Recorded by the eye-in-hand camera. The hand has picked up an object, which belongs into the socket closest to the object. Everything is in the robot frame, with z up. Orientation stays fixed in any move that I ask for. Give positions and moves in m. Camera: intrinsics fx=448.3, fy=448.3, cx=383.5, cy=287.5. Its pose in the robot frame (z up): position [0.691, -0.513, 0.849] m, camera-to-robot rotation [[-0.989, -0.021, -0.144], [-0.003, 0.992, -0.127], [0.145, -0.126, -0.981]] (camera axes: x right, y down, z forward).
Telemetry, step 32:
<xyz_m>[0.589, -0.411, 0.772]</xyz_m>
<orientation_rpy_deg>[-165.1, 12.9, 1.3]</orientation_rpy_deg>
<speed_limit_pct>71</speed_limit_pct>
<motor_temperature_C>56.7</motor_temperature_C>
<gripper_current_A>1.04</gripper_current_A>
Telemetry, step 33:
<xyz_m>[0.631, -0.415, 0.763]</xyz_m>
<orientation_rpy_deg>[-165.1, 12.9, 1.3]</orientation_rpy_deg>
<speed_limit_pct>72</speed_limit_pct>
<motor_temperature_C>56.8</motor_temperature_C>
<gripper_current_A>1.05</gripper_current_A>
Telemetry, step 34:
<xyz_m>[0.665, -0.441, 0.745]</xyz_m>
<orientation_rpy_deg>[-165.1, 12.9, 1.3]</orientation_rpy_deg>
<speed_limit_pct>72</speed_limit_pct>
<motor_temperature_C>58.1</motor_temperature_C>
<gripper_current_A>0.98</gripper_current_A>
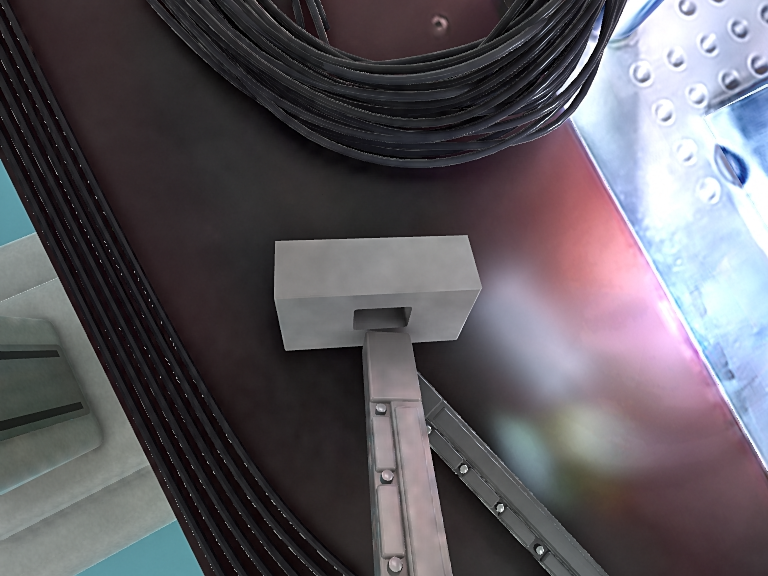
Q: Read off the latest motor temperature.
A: 58.1 C
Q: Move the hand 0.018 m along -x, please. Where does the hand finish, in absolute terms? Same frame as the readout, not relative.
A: [0.647, -0.441, 0.745]
